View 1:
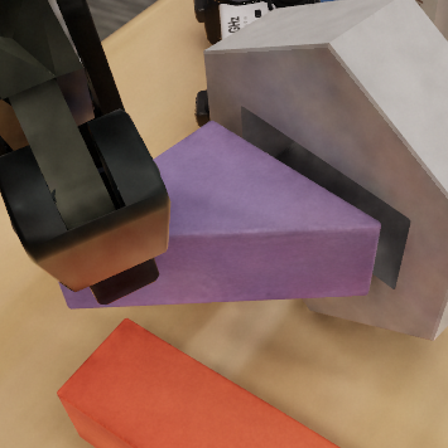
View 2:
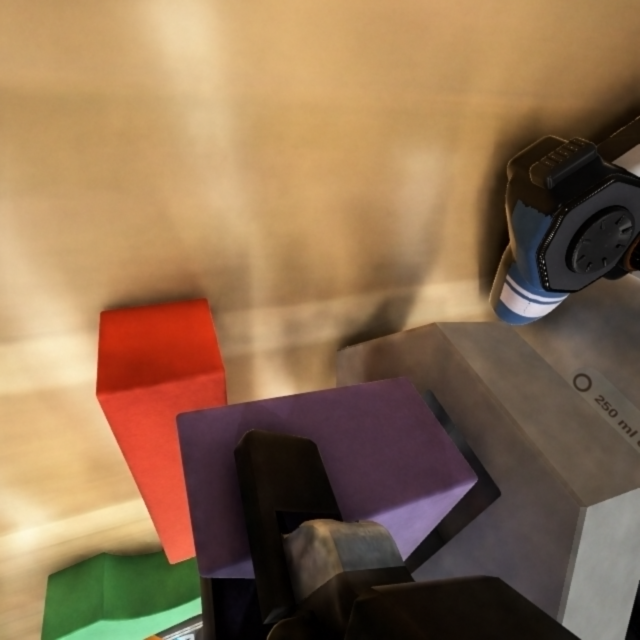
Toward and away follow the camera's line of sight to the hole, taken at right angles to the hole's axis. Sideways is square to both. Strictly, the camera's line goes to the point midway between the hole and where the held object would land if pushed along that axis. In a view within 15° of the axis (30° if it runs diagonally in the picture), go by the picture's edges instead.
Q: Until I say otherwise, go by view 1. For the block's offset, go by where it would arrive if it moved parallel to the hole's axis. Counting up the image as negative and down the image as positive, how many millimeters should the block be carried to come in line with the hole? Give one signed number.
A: +3.8 mm

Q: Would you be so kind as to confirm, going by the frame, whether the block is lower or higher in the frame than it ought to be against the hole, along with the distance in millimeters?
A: Higher, 3.8 mm

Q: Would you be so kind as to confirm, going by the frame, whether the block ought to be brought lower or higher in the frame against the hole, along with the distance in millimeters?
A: Lower, 3.8 mm

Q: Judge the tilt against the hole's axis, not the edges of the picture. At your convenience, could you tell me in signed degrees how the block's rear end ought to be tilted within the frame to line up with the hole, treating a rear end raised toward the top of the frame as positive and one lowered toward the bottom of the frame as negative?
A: +2°

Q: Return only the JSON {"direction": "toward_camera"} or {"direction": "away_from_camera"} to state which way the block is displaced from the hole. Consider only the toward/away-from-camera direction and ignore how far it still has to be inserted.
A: {"direction": "away_from_camera"}

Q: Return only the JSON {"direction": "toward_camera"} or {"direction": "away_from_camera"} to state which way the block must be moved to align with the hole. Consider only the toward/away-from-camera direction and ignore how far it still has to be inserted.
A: {"direction": "toward_camera"}

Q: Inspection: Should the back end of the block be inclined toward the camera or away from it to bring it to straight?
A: The back end should be inclined 3° away from the camera.

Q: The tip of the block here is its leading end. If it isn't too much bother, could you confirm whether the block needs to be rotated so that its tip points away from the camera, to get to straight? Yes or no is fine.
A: No
